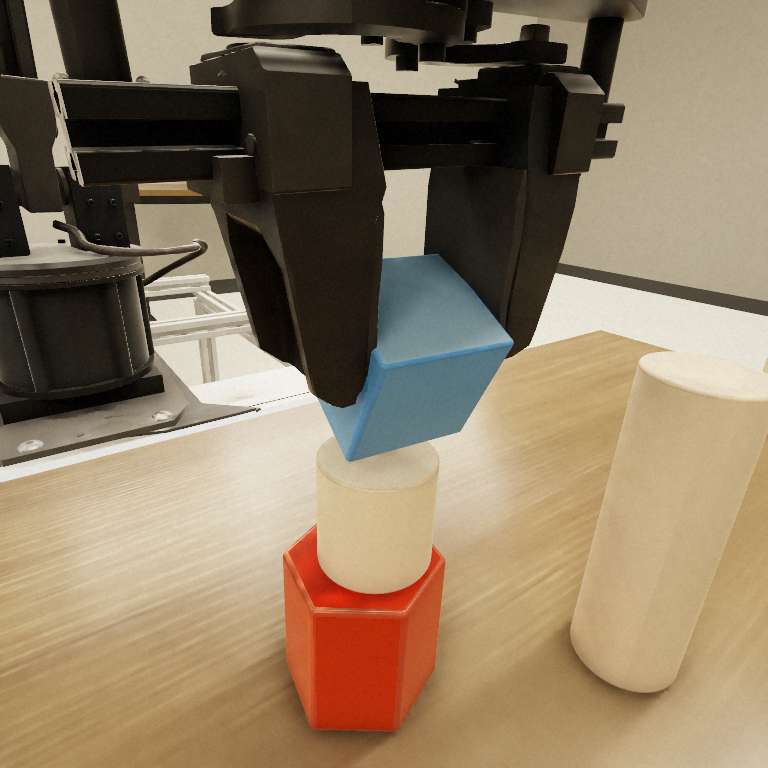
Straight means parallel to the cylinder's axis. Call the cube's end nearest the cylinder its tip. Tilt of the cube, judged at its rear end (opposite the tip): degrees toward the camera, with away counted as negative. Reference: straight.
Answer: 25°

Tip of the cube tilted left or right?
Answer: Left

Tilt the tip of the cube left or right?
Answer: Right

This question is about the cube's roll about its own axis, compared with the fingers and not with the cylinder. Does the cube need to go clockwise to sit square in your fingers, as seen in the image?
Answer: No
